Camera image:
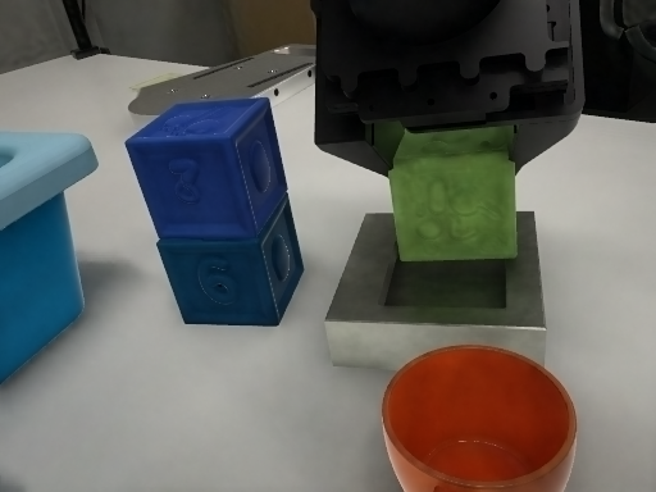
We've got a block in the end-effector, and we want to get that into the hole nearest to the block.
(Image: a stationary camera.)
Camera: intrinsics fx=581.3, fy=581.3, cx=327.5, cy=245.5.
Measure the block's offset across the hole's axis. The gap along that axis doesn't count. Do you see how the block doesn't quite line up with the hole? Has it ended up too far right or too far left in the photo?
It's ended up too far right.

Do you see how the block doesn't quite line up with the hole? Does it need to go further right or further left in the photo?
It needs to go further left.

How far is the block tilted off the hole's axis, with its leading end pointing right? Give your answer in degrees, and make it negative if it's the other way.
2

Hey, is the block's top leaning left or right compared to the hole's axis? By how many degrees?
Left, 2 degrees

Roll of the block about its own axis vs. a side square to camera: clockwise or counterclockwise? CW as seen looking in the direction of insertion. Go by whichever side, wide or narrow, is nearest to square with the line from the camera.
Clockwise

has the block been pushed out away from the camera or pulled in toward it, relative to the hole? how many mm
pushed out away from the camera, 28.7 mm

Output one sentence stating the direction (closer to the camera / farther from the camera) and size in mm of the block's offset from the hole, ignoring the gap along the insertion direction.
The block is 28.7 mm farther from the camera.
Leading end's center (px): [459, 231]
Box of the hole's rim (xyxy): [377, 240, 506, 309]
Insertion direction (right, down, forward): [0.15, 0.85, 0.51]
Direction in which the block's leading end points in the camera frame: [0.18, 0.85, 0.50]
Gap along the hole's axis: 4.2 mm
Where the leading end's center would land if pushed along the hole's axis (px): [459, 238]
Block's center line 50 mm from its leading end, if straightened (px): [456, 139]
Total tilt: 2 degrees
